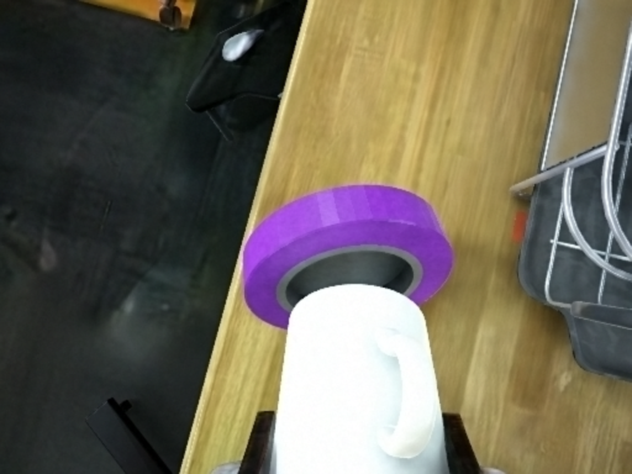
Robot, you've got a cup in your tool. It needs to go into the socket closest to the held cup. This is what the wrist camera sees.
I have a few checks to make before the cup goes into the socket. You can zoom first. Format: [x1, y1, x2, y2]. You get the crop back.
[200, 124, 550, 474]
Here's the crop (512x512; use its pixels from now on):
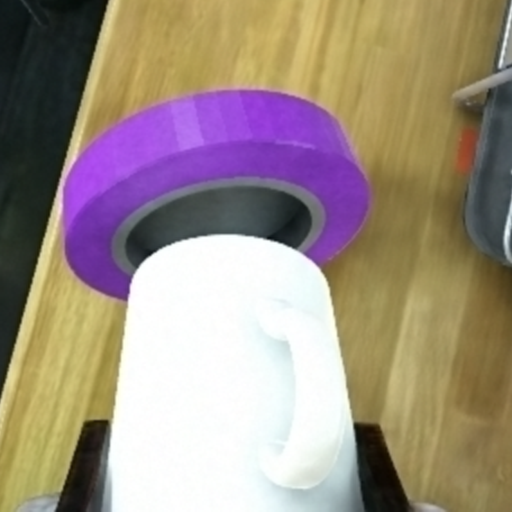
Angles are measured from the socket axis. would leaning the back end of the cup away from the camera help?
yes
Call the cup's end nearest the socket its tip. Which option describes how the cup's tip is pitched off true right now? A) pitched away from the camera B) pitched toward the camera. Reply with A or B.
A
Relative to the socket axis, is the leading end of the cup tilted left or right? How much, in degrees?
Right, 10 deg
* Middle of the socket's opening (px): (219, 239)
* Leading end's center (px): (228, 280)
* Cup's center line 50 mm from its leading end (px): (233, 429)
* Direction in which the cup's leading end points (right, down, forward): [0.04, -0.75, 0.66]
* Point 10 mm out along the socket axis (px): (224, 264)
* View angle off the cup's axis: 59 deg
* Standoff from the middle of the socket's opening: 16 mm
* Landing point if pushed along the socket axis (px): (219, 241)
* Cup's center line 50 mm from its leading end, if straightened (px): (262, 431)
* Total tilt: 11 deg
